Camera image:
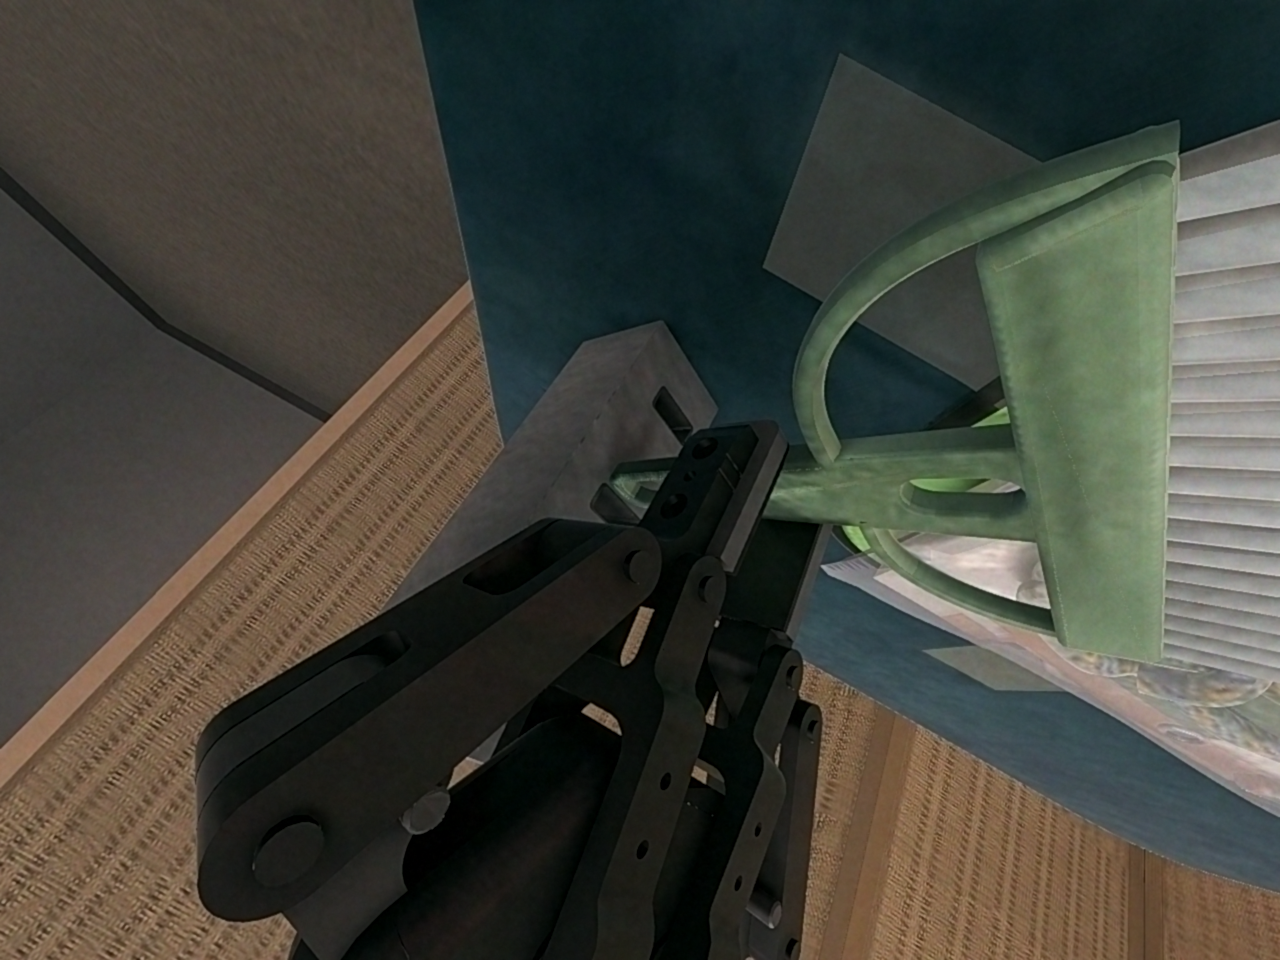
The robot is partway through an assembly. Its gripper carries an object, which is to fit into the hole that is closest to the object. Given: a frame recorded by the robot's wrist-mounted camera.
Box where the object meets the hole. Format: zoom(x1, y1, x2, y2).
zoom(520, 410, 710, 600)
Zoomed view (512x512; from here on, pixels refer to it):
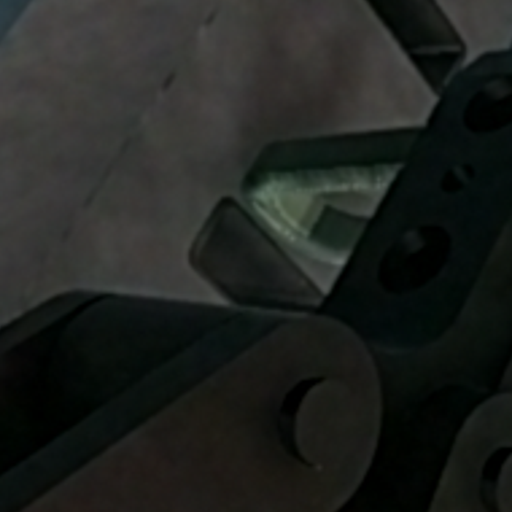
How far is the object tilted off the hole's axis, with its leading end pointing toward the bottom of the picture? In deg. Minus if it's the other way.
1
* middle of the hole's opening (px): (262, 282)
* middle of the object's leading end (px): (266, 200)
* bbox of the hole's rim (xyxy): [192, 200, 325, 359]
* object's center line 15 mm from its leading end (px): (348, 202)
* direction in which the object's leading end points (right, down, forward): [-0.70, -0.01, 0.71]
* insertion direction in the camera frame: [-0.71, -0.03, 0.70]
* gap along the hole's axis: 0.2 mm
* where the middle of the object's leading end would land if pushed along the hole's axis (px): (264, 200)
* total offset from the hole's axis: 10.7 mm
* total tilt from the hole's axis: 1 deg
